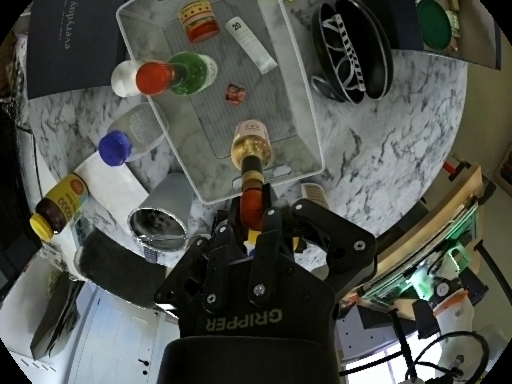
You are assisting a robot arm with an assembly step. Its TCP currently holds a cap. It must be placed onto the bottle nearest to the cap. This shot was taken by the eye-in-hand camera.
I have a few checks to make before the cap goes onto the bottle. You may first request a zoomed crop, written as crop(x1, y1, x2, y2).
crop(190, 150, 290, 250)
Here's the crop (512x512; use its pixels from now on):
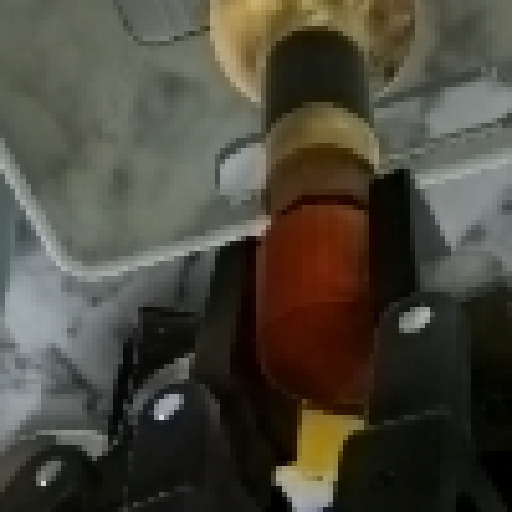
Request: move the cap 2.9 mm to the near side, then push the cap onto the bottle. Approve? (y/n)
No. Swing the cap's back end 3° right, pivoting on its leading end. Then make that move, and slide it straight on.
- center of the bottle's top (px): (326, 237)
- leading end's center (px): (328, 259)
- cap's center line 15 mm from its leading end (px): (327, 321)
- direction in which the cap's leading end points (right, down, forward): [0.01, -0.59, 0.81]
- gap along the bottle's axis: 2.0 mm
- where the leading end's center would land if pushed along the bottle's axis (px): (328, 252)
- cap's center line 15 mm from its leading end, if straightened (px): (331, 318)
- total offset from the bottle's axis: 2.9 mm
